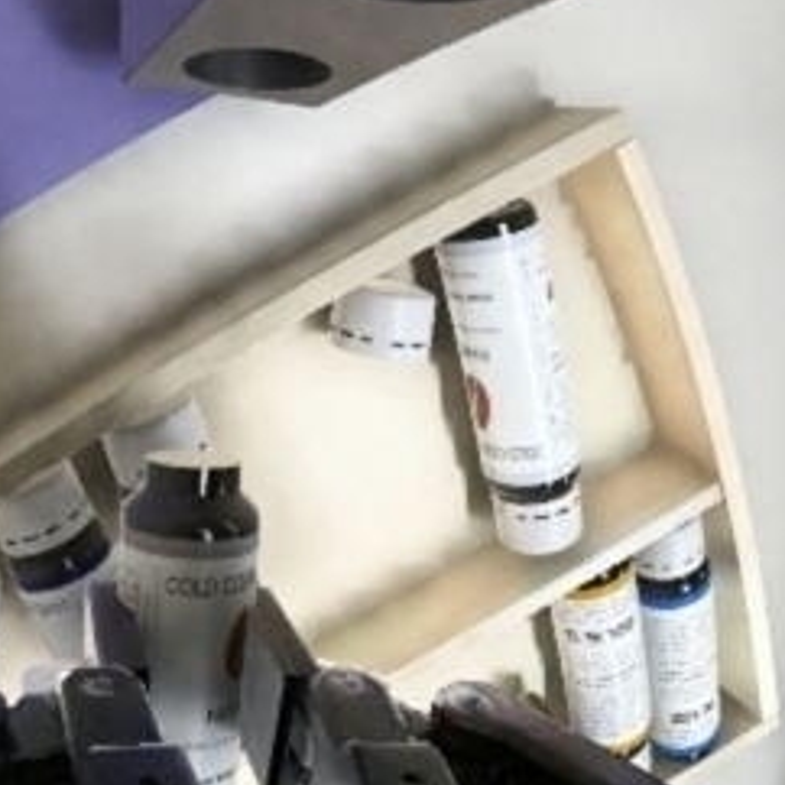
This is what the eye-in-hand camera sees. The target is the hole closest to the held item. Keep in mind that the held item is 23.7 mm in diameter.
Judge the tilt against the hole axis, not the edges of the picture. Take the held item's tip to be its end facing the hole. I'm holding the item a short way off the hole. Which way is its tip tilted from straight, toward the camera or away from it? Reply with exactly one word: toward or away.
toward

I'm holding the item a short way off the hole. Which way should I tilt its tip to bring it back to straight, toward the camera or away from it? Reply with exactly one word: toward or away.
away

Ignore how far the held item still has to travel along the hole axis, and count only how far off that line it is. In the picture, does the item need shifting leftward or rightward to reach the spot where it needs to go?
It needs shifting rightward.

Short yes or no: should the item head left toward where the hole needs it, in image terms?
No

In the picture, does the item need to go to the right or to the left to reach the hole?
It needs to go to the right.
